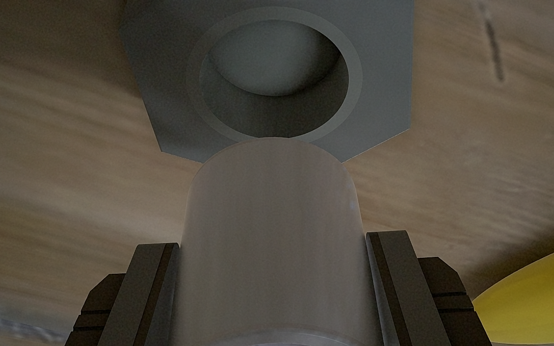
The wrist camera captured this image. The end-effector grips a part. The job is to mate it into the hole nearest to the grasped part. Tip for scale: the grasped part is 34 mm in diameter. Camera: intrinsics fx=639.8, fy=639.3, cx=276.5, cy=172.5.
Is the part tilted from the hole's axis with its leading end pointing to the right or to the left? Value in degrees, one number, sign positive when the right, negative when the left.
-1.1
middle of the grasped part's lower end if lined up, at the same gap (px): (273, 193)
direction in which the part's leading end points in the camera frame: [-0.02, -0.63, 0.78]
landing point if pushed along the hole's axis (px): (273, 95)
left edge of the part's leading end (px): (187, 204)
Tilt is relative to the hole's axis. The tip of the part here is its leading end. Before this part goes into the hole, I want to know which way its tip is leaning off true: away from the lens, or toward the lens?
Away from the lens
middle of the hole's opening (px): (274, 84)
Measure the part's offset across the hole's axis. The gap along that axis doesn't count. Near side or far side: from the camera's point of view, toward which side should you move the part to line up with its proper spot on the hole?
Near side
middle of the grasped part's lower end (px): (272, 204)
